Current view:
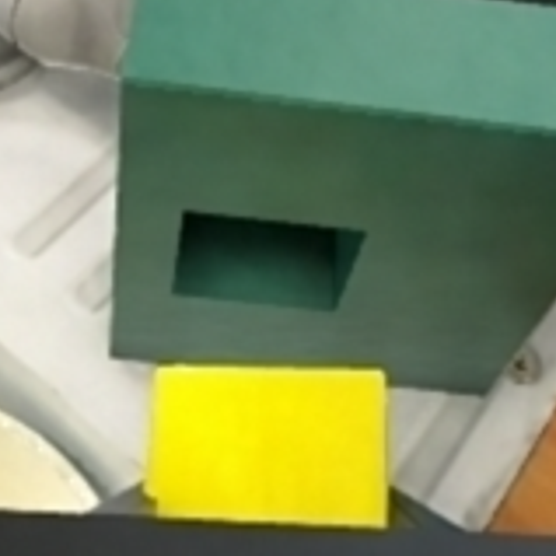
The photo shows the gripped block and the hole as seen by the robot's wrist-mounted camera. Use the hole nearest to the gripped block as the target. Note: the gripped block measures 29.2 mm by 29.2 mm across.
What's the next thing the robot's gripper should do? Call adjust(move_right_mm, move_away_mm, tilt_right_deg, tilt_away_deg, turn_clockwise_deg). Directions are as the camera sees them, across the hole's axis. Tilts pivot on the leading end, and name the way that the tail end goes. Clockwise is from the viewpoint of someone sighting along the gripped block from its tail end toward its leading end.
adjust(-3.6, 19.5, -1, -9, 13)

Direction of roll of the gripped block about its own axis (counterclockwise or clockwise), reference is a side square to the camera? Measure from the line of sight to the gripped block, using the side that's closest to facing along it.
Counterclockwise
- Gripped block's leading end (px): (280, 395)
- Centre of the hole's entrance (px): (264, 264)
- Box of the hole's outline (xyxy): [171, 210, 367, 312]
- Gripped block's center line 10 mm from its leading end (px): (276, 474)
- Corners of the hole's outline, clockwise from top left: (182, 210), (367, 230), (335, 312), (171, 294)
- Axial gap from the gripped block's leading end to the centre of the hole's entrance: 29.7 mm
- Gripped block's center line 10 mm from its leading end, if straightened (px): (276, 471)
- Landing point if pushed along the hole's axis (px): (289, 206)
